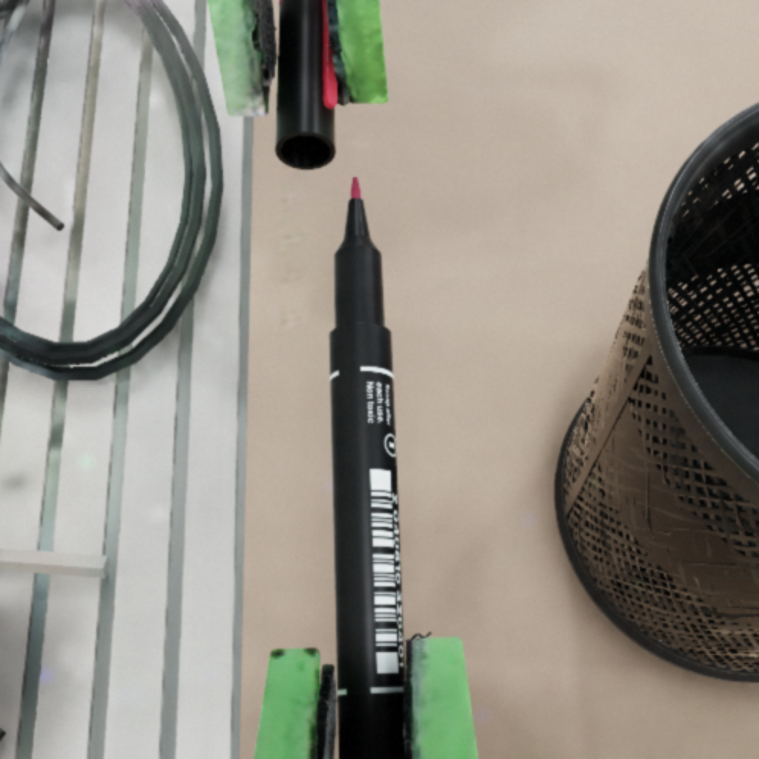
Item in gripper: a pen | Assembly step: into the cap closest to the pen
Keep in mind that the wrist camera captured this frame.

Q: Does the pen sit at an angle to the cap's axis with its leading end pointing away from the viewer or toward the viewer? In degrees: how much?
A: Toward, 6°
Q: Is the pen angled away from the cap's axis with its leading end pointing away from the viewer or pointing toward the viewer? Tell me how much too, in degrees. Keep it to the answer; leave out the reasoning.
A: Toward, 6°
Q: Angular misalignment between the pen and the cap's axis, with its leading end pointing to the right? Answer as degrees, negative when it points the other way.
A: -1
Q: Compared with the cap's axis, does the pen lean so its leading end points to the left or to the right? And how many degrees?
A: Left, 1°
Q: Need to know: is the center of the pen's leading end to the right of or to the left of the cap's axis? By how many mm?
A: Right, 9.0 mm
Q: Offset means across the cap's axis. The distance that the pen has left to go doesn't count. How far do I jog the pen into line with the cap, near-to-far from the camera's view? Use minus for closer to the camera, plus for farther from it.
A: -3.6 mm
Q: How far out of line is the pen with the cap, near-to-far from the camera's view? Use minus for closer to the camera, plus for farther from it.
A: +3.6 mm
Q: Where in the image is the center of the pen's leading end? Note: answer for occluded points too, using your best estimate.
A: (355, 177)
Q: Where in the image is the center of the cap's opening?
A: (305, 151)
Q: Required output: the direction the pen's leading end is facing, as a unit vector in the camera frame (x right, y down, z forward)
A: [-0.05, -0.95, 0.31]
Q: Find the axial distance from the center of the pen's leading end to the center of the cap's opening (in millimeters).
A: 2.9 mm
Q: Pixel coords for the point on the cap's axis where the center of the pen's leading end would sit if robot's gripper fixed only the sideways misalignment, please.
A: (305, 164)
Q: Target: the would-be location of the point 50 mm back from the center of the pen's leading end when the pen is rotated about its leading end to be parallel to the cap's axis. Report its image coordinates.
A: (360, 431)
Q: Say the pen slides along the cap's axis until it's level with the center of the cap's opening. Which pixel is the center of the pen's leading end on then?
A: (354, 164)
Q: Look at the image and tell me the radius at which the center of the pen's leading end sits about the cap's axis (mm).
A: 9.6 mm
